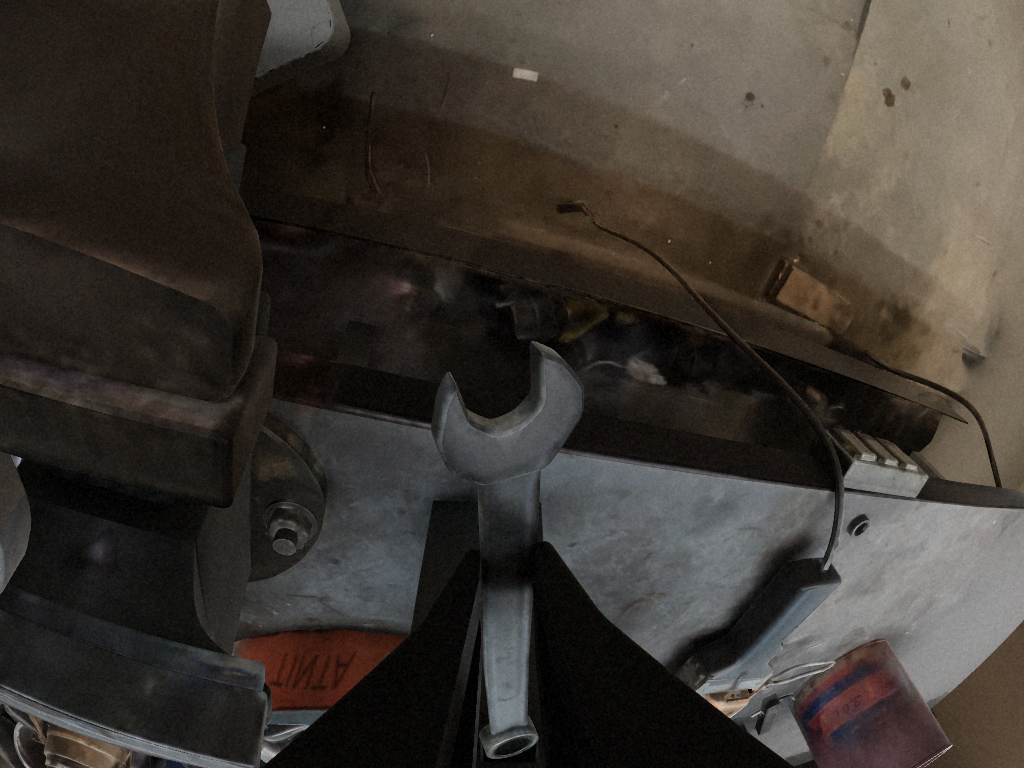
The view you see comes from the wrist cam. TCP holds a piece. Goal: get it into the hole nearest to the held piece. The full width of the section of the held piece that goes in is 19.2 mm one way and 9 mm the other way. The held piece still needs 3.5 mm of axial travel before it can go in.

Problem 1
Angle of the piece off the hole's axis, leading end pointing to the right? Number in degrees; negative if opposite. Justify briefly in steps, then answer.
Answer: Leading end at [508, 746]
50 mm back along its center line: [509, 686]
If it were straight, that would be at [508, 687]
The difference has a component of 0.6 px to the right
At about 3.49 px/mm, that's 0.6 / 3.49 = 0.2 mm
Its rear end leans asin(0.2 / 50) = 0° that way
So: 0
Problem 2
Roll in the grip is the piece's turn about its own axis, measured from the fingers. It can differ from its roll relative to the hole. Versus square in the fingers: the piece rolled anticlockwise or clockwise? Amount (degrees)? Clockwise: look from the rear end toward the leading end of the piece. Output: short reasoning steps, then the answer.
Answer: Across its leading end, its midline runs from [495, 750] to [521, 742]
Square in the fingers, that would run from [494, 746] to [522, 746]
So it's rolled about 19° anticlockwise
So: anticlockwise, 19 degrees
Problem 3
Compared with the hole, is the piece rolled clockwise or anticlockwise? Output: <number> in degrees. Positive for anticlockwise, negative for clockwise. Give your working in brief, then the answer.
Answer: Across its leading end, its midline runs from [495, 750] to [521, 742]
Matched to the hole, that would run from [494, 746] to [522, 746]
So it's rolled about 21° anticlockwise
So: 21
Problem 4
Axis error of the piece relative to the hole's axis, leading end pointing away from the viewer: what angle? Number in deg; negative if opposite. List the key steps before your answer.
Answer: Leading end at [508, 746]
50 mm back along its center line: [509, 686]
If it were straight, that would be at [508, 687]
The difference has a component of 0.8 px away from the viewer
At about 2.94 px/mm, that's 0.8 / 2.94 = 0.3 mm
Its rear end leans asin(0.3 / 50) = 0° that way
So: 0
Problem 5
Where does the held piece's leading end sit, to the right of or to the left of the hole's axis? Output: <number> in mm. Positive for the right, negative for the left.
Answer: -0.3
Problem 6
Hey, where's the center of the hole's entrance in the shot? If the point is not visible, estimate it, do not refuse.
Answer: [509, 749]
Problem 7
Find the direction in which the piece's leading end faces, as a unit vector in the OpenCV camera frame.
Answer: [-0.01, 0.87, 0.50]
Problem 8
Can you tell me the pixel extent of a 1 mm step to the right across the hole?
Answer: 2.7
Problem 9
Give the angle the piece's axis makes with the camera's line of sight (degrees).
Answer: 21 degrees
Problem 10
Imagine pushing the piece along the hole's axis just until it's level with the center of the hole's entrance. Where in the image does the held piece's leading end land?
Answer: [508, 749]
